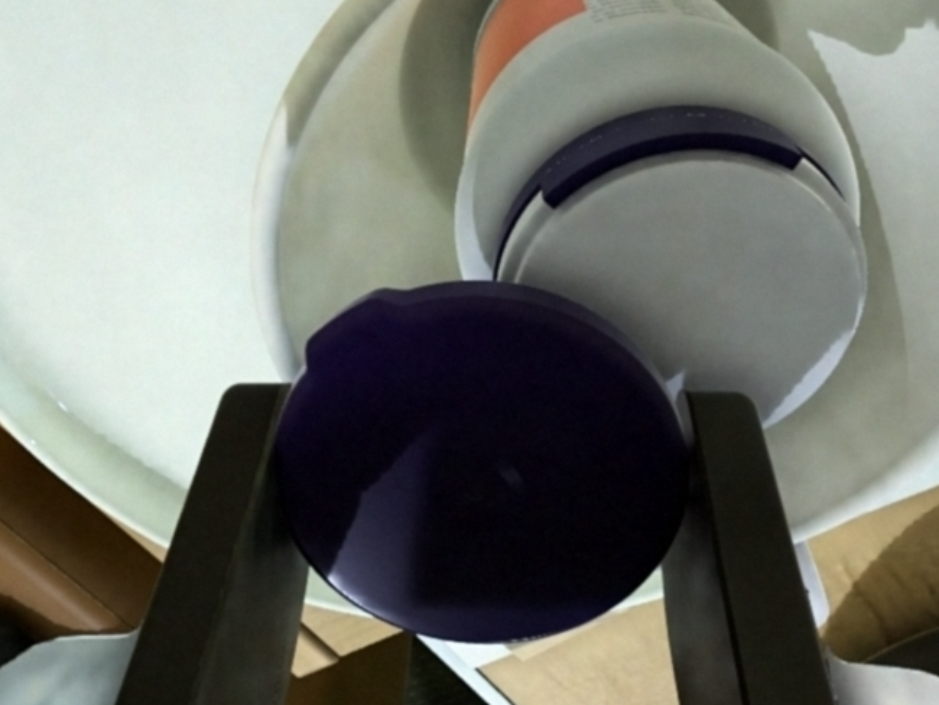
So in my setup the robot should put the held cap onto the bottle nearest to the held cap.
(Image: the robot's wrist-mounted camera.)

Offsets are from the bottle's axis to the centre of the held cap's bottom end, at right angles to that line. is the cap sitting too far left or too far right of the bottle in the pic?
too far left

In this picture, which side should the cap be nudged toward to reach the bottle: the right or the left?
It should be nudged toward the right.

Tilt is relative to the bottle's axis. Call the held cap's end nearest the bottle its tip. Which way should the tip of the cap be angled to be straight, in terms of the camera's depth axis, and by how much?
Toward the camera, 7°

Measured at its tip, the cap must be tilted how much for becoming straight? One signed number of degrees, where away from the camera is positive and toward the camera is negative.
-7°

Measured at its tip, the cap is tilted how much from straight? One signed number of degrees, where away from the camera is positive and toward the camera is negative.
+7°

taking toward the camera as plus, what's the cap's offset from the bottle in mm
-4.2 mm
